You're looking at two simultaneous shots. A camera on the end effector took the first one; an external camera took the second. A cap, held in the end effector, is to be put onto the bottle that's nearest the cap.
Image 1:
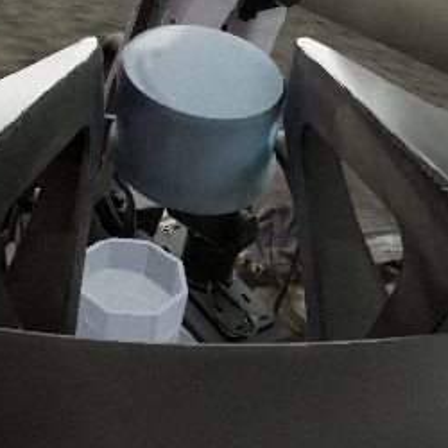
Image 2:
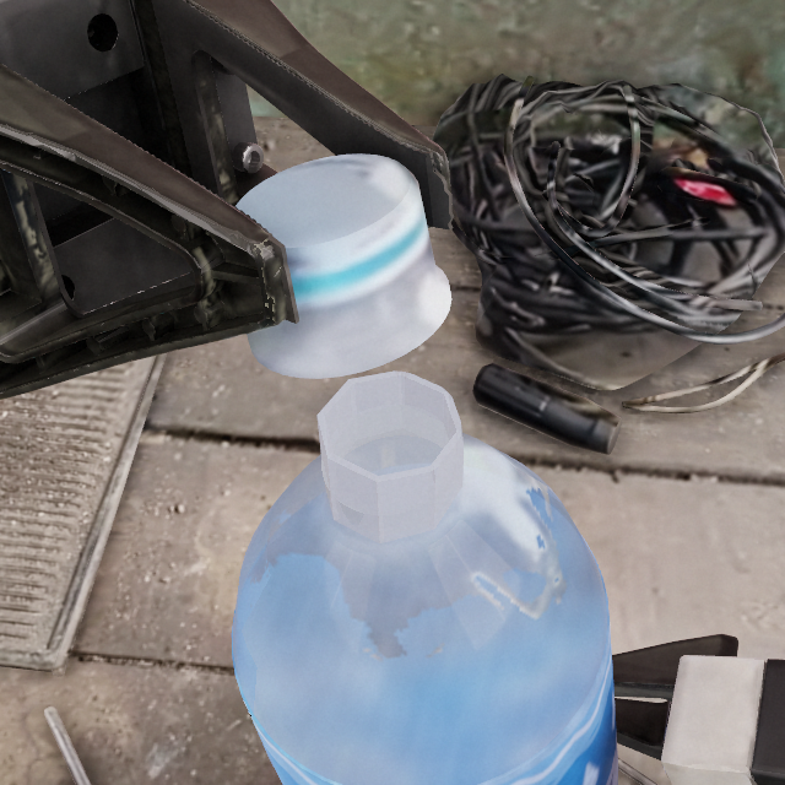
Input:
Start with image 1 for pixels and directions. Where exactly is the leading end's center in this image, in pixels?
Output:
[192, 151]
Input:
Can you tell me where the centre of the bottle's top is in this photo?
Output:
[131, 273]
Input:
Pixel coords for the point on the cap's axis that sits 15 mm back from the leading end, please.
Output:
[205, 92]
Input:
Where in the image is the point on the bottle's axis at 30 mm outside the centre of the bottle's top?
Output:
[148, 165]
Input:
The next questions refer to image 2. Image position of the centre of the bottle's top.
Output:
[388, 423]
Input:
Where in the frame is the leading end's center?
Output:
[349, 315]
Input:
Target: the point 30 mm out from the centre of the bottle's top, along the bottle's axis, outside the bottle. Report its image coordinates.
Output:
[385, 312]
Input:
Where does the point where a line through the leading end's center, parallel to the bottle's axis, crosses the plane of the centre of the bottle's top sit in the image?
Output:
[358, 448]
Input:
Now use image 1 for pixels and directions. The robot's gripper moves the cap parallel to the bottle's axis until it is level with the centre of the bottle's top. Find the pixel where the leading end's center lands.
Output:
[166, 280]
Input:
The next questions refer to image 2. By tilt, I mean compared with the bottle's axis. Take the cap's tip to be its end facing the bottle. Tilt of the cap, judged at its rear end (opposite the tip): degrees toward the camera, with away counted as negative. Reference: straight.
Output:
-12°
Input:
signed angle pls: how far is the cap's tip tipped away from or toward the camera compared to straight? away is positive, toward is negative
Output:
-12°
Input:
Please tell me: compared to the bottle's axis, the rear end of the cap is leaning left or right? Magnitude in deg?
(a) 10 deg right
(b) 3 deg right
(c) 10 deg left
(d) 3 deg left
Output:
c
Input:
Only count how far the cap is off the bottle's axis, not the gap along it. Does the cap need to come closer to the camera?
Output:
No.
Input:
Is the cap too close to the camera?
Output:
Yes.
